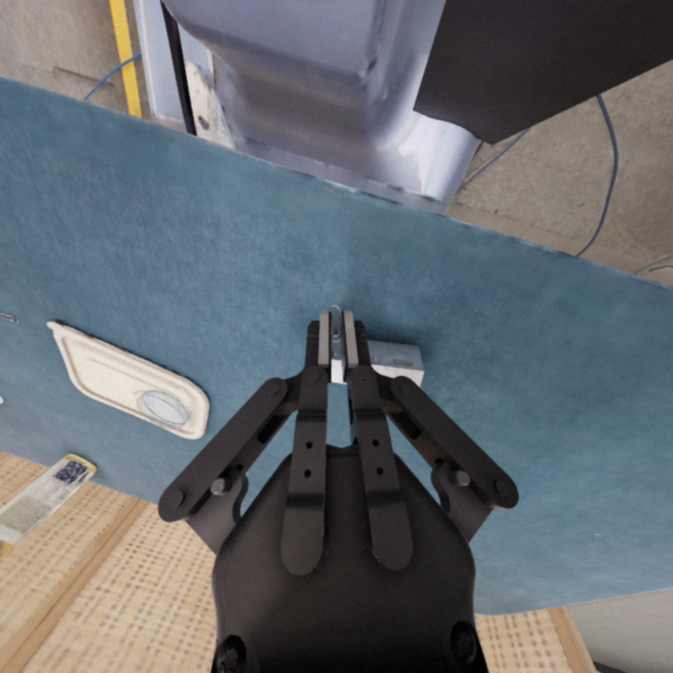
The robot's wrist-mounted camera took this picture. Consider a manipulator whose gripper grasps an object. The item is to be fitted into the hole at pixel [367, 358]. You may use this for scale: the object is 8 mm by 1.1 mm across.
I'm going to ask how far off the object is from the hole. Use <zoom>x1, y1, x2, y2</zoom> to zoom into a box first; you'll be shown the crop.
<zoom>260, 270, 410, 420</zoom>
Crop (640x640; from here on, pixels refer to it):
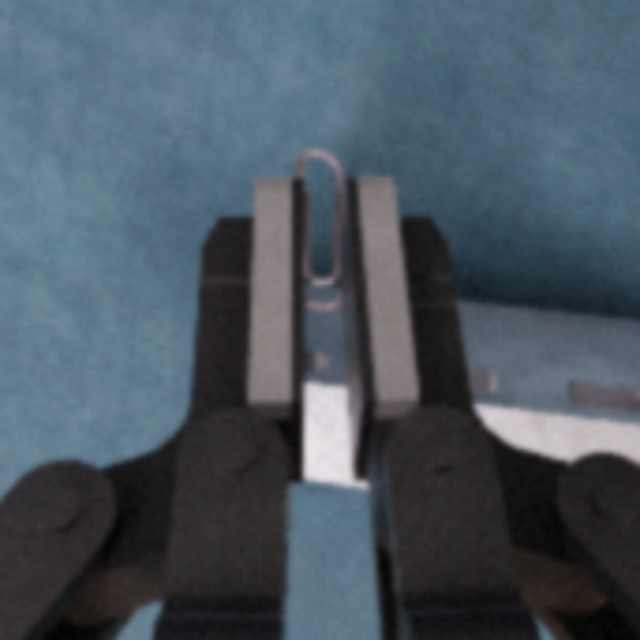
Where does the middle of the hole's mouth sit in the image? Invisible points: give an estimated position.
[456, 378]
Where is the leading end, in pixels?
[320, 308]
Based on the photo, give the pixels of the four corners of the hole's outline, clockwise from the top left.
[419, 362], [497, 371], [496, 394], [415, 384]
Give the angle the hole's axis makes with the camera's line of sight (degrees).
53
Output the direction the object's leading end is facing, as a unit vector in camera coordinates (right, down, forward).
[-0.01, 0.81, 0.59]
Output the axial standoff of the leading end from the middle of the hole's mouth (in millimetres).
14.4
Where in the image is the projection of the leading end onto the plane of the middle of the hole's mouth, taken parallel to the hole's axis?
[319, 380]
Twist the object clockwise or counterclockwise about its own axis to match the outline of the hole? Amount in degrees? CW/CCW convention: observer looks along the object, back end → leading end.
Hard to tell from this view: probably between 25 degrees clockwise and 6 degrees counterclockwise. A closer look or another angle would help.
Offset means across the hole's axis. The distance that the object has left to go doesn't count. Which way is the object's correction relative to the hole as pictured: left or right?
Right
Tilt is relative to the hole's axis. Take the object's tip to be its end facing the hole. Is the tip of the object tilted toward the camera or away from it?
away
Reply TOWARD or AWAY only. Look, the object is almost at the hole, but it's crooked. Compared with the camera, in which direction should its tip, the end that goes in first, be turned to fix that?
TOWARD
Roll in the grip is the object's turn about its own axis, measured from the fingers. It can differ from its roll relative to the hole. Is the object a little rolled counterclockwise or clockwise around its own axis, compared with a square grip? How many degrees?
Hard to tell from this view: somewhere between 33 degrees clockwise and 3 degrees clockwise. I'd look again from closer, or from another side.
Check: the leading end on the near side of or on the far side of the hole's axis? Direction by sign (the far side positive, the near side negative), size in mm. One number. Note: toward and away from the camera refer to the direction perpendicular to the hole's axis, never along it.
-3.3
